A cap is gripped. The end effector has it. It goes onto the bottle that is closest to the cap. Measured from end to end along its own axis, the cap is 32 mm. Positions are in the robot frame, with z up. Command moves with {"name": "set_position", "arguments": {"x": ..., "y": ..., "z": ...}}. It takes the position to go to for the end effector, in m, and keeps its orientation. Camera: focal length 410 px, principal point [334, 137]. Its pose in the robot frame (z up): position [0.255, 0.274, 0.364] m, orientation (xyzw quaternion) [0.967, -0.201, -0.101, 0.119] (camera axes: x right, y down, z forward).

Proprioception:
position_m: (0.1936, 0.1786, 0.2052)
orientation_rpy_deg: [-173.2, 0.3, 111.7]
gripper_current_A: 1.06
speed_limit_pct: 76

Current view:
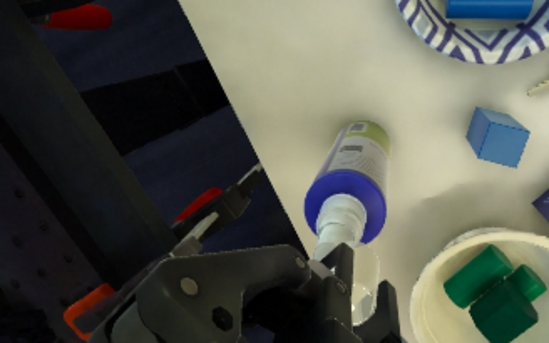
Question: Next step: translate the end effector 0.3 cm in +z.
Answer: {"name": "set_position", "arguments": {"x": 0.1936, "y": 0.1786, "z": 0.2082}}
